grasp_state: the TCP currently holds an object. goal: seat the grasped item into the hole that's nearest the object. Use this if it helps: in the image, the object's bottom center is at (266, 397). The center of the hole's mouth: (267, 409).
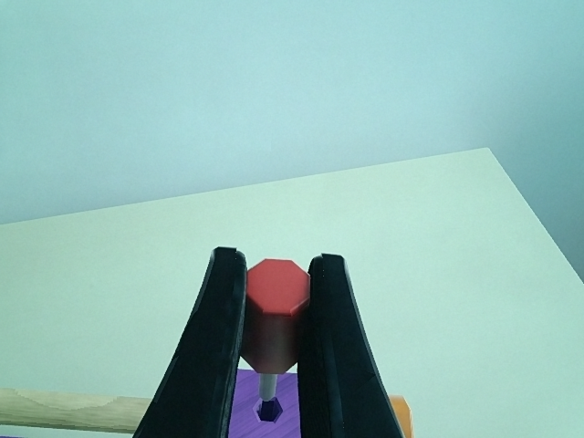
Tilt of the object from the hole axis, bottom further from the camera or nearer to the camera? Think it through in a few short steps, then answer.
If it were straight, the object would be seen about 21° from end-on
It's seen about 25° from end-on
Its top leans 25 - 21 = 4° further from the camera, so its bottom points nearer to the camera
Answer: Nearer
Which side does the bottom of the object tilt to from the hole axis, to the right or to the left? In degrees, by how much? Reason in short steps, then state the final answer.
Bottom at (266, 397)
30 mm back along its center line: (272, 334)
If it were straight, that would be at (274, 342)
The difference has a component of 2.7 px to the left
At about 4.81 px/mm, that's 2.7 / 4.81 = 0.6 mm
Its top leans asin(0.6 / 30) = 1° that way, so its bottom points to the right
Answer: Right, 1 degree
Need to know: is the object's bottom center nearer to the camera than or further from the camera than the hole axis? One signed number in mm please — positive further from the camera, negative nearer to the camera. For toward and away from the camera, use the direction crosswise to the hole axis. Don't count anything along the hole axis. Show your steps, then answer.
Bottom at (266, 397), hole at (267, 409)
Gap along the axis ≈ 12.5 mm
Pushed straight in, it lands at (263, 415)
Its miss has a component of 6.6 px nearer to the camera
Scale that way ≈ 3.74 px/mm
Offset = 6.6 / 3.74 = 1.8 mm
Answer: -1.8
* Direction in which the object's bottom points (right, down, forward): [-0.08, 0.67, 0.73]
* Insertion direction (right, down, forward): [-0.09, 0.62, 0.78]
